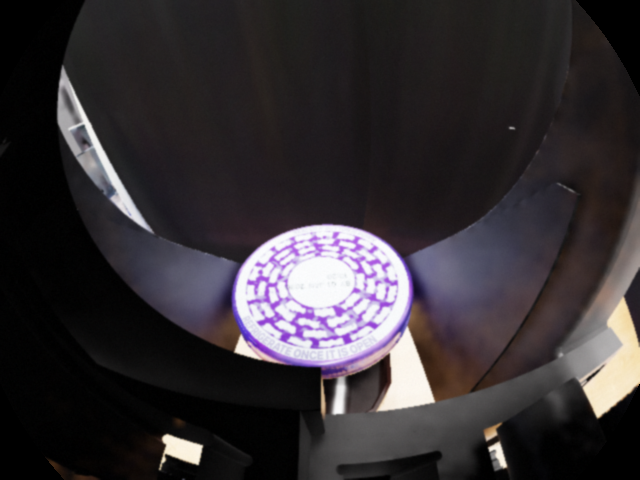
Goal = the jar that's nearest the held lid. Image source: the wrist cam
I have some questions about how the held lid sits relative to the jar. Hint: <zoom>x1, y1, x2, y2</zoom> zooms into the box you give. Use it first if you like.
<zoom>120, 120, 480, 480</zoom>
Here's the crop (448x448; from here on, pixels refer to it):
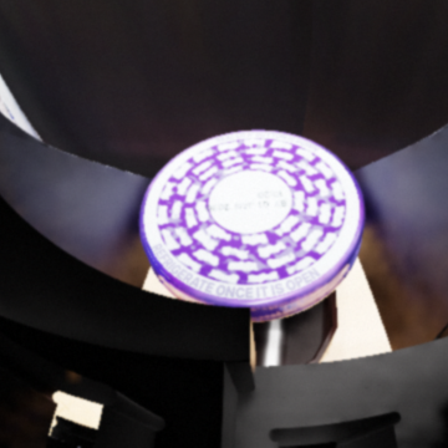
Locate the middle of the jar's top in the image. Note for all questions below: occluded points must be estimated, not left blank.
(261, 310)
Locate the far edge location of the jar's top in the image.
(254, 241)
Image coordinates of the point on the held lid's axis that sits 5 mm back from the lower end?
(250, 206)
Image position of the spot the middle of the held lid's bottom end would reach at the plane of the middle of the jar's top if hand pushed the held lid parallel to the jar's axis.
(256, 258)
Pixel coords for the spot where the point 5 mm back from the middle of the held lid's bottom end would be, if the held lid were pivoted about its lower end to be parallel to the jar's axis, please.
(251, 208)
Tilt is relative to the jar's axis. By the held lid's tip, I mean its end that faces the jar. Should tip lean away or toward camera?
away
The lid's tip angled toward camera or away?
toward
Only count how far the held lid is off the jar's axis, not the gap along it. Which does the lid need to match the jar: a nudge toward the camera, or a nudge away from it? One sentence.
It needs a nudge toward the camera.
